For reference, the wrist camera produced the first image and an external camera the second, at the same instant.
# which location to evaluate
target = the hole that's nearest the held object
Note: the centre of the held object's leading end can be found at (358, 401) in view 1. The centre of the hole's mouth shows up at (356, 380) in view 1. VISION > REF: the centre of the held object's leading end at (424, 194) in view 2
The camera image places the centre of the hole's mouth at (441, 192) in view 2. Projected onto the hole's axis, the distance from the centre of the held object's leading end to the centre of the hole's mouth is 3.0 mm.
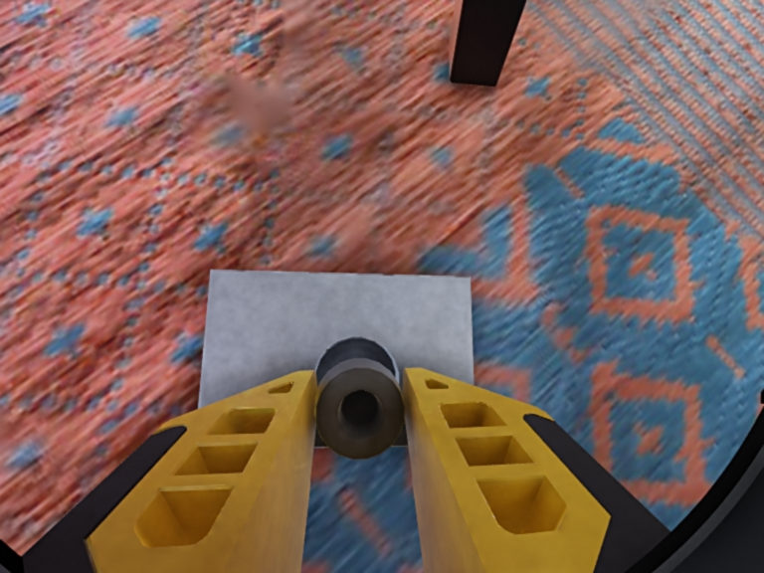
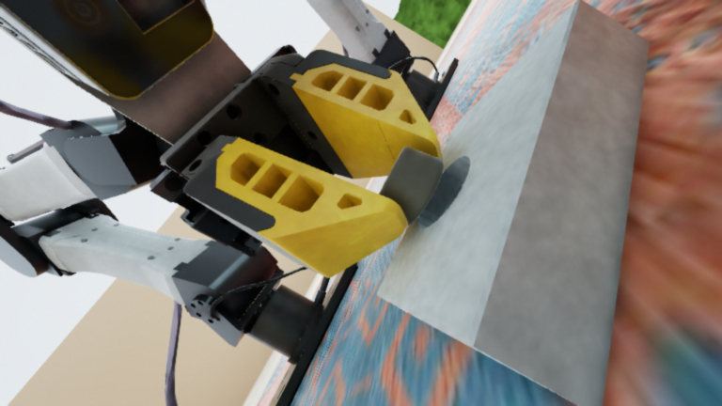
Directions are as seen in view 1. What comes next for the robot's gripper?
Swing the held object's back end 4° up in the image, pivoting on its leading end. Shift the held object 0.6 mm left and 5.8 mm up in the image. Then guide it straight in.
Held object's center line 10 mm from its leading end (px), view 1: (360, 410)
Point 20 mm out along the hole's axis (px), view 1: (358, 388)
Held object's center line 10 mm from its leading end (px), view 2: (398, 181)
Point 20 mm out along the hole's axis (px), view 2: (387, 161)
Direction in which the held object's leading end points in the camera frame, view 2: [0.88, 0.46, -0.04]
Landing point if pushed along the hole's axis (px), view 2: (432, 198)
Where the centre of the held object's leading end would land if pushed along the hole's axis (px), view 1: (358, 399)

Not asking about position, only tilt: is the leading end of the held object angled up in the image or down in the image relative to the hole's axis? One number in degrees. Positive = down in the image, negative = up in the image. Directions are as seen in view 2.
-3

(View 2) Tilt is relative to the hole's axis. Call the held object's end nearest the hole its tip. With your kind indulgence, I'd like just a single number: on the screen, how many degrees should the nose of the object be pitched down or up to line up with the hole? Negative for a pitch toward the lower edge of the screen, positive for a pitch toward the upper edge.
-3°

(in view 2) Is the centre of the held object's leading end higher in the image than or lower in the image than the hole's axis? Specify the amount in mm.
Lower, 3.4 mm

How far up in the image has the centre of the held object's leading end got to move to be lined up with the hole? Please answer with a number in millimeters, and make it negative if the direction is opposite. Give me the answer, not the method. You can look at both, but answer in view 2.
3.4

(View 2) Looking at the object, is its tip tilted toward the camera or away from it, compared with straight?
toward

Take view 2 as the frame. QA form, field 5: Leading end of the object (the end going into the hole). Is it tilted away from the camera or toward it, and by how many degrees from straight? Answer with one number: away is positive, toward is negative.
-3°
